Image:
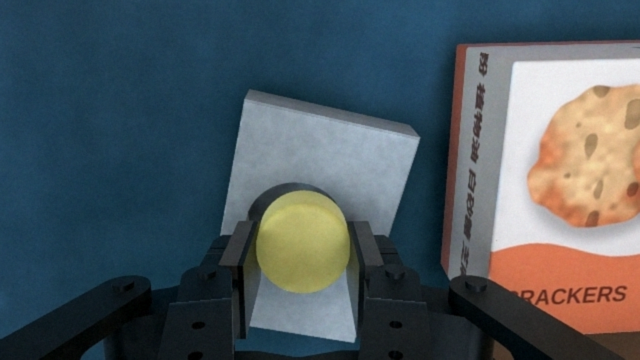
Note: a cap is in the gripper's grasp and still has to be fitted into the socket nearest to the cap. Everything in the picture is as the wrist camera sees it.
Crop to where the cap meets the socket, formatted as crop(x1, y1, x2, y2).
crop(190, 110, 400, 320)
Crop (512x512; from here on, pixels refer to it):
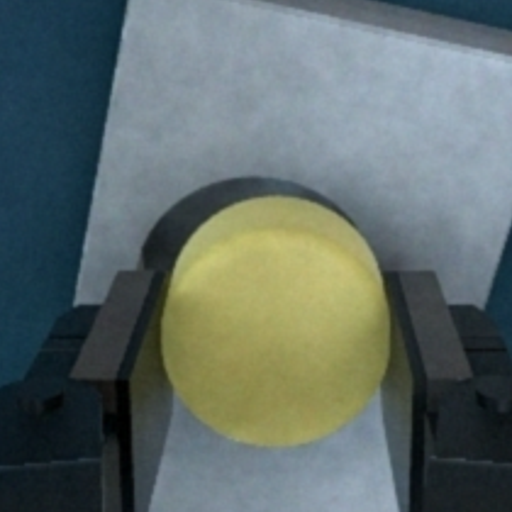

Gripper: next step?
Tilt the cap's tail end 9° away from the viewer, pivoting on its leading end. Shift the cap 3 mm to the left. Then push it straight in.

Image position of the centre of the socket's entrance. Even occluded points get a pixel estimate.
(255, 287)

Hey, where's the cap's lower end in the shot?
(276, 299)

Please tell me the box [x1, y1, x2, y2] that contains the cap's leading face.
[170, 196, 382, 398]

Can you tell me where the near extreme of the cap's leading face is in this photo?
(276, 195)

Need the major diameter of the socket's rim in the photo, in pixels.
238 px

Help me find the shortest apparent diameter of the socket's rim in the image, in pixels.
211 px

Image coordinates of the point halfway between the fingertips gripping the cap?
(277, 354)

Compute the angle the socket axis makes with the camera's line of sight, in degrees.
27°

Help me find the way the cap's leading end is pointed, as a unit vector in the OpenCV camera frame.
[-0.03, -0.21, 0.98]

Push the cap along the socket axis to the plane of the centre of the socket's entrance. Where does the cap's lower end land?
(276, 281)
